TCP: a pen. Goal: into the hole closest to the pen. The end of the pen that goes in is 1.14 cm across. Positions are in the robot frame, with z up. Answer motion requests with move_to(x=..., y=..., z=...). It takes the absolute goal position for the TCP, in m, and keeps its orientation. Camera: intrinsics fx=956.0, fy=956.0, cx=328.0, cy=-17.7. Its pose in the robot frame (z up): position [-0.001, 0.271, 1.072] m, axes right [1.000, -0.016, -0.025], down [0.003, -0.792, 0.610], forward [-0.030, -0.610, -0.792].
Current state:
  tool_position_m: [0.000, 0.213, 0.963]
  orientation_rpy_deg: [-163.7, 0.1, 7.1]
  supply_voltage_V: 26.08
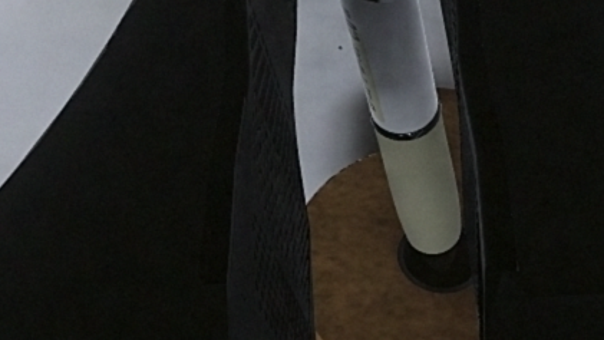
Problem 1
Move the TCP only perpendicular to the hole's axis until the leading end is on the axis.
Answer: move_to(x=0.000, y=0.213, z=0.960)

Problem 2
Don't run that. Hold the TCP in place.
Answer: move_to(x=0.000, y=0.213, z=0.963)
